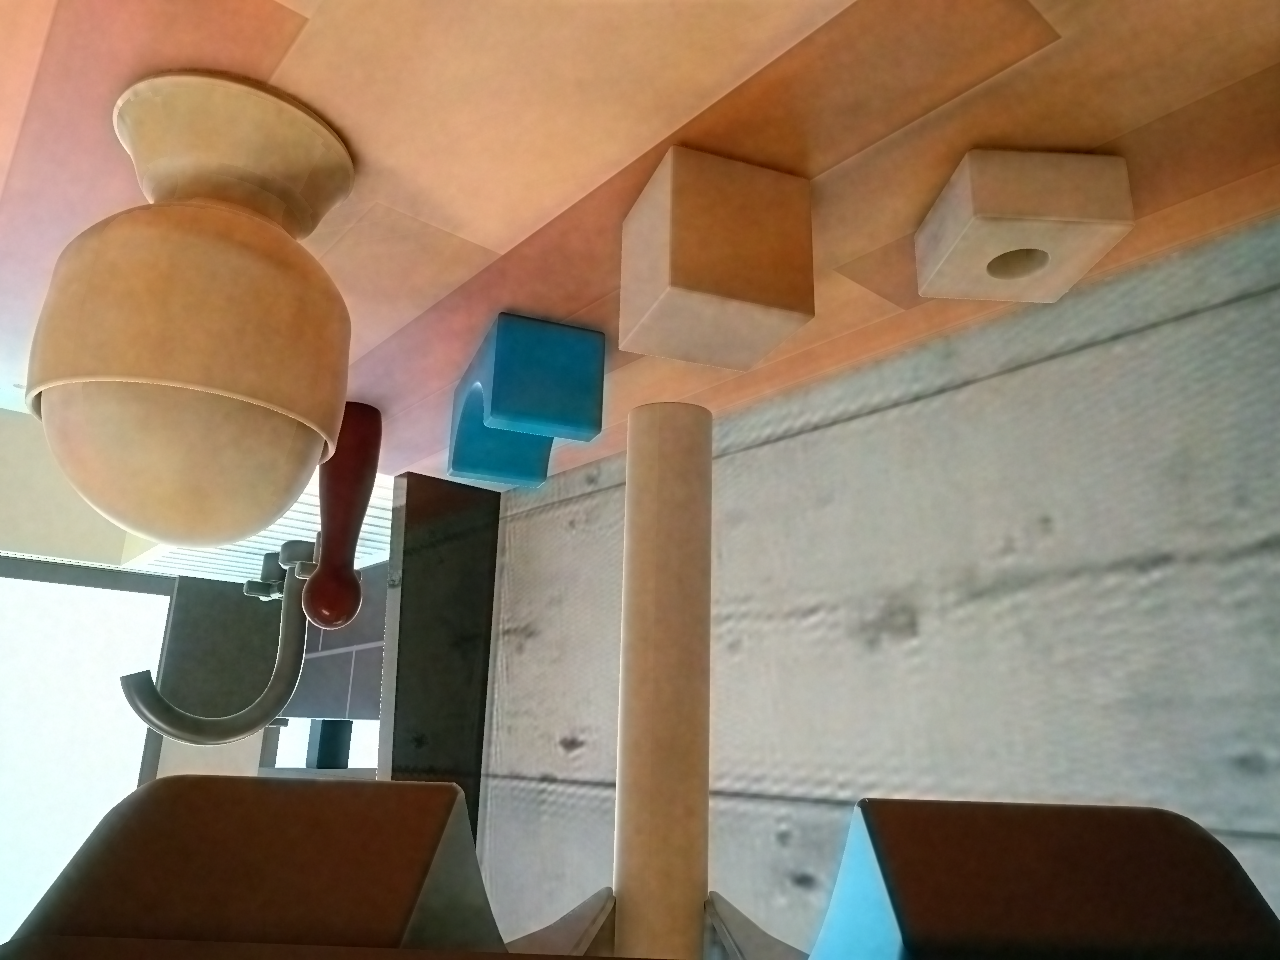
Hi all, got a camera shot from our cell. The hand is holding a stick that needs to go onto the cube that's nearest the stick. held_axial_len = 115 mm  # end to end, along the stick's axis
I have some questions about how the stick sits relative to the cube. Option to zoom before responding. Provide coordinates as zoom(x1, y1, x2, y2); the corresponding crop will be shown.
zoom(340, 250, 880, 790)
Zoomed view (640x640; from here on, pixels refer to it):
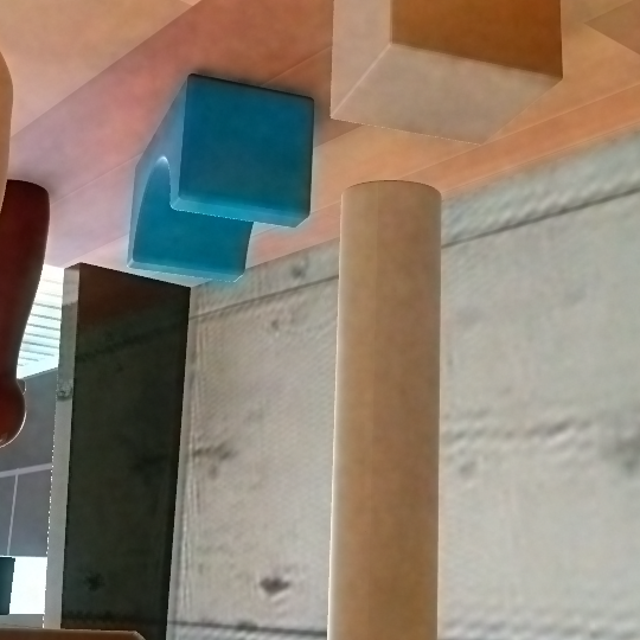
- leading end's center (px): [391, 193]
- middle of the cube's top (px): [441, 100]
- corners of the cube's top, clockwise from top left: [390, 43], [565, 79], [482, 146], [328, 119]
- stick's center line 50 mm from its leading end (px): [388, 527]
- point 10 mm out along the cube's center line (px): [441, 157]
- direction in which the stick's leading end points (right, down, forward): [0.02, -0.98, 0.21]
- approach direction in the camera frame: [0.02, -0.96, 0.29]
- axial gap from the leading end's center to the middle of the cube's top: 18.2 mm
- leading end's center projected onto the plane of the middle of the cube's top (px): [393, 86]
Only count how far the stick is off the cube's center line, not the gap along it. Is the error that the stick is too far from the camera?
No
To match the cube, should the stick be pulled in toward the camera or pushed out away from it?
Pushed out
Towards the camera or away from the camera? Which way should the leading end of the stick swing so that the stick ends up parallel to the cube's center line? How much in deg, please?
away, 5°
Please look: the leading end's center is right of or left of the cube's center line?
left
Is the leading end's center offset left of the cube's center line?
yes
